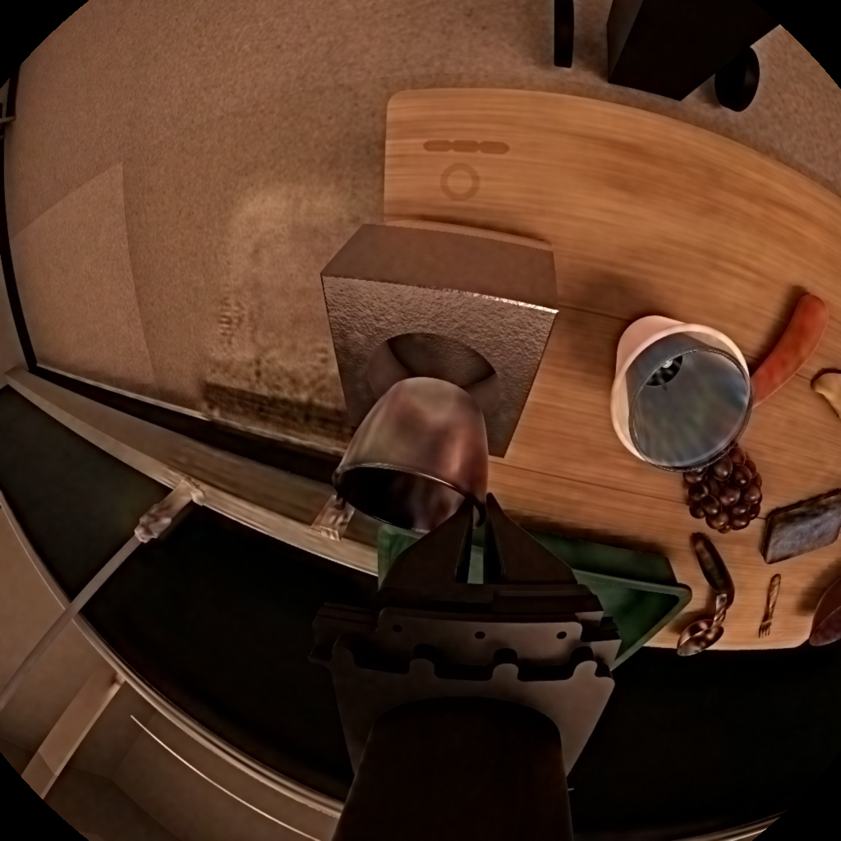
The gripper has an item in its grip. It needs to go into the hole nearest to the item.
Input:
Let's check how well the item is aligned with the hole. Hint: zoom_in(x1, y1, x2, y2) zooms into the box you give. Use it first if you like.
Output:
zoom_in(290, 220, 620, 550)
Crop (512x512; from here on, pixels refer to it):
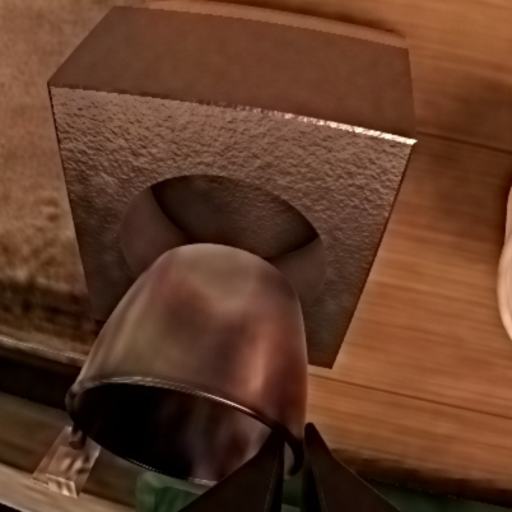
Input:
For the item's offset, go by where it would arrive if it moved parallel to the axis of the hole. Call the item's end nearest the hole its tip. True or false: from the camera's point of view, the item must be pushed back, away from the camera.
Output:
False
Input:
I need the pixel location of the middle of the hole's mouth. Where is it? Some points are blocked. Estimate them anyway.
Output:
[220, 258]
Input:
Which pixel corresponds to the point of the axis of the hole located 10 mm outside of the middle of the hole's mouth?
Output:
[214, 280]
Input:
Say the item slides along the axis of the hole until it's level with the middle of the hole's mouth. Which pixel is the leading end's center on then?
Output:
[226, 281]
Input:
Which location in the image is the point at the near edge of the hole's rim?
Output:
[241, 180]
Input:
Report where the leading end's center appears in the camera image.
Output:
[223, 292]
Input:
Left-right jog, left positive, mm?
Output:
4.2 mm
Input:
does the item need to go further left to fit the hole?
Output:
yes
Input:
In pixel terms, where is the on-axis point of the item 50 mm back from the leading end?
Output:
[187, 421]
